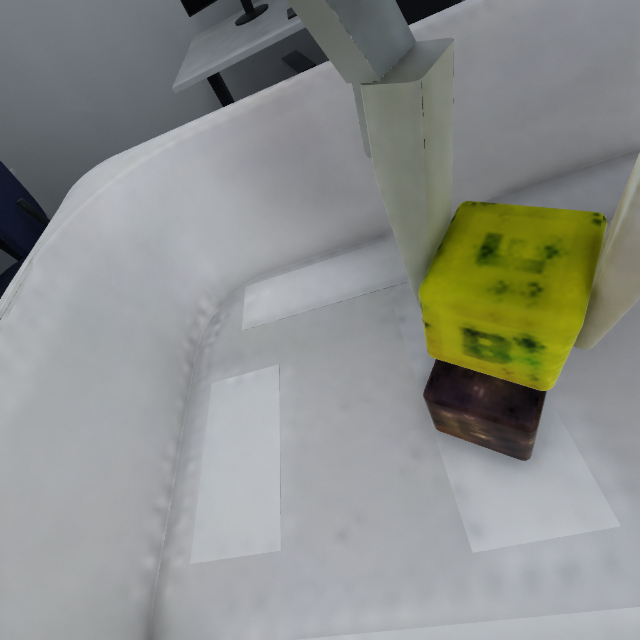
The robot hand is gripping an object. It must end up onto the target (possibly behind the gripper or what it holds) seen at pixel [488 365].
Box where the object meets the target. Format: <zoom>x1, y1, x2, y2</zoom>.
<zoom>320, 200, 640, 520</zoom>
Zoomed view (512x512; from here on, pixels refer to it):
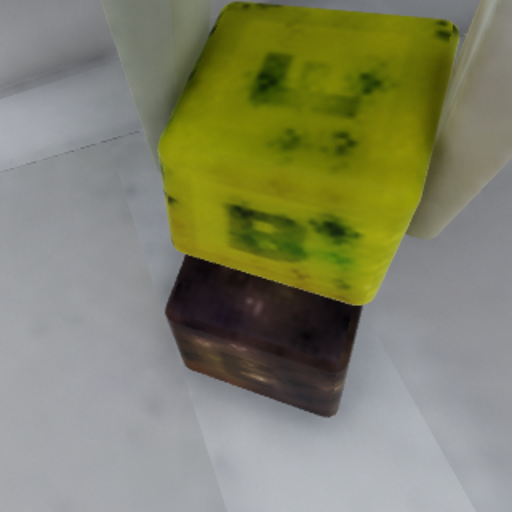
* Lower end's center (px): [287, 205]
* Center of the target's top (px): [269, 264]
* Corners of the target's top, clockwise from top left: [212, 184], [380, 215], [342, 368], [162, 312]
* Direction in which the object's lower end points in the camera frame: [0.30, 0.55, 0.78]
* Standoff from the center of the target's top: 1.26 cm
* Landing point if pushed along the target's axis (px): [287, 236]
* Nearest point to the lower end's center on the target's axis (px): [267, 235]
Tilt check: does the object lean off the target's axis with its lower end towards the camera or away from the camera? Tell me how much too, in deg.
0°
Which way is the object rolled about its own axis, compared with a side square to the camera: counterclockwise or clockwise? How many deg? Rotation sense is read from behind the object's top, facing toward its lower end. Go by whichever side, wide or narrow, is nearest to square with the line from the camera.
8° clockwise
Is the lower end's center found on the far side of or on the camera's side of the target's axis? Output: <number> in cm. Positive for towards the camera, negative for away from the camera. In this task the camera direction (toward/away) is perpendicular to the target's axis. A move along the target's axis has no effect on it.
-0.70
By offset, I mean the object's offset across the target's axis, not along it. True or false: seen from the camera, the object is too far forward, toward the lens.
False
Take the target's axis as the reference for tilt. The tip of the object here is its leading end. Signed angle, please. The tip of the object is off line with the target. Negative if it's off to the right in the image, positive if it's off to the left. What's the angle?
4°
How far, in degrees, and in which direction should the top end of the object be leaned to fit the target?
4° to the left
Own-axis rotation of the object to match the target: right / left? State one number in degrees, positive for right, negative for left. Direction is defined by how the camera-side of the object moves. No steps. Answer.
+1
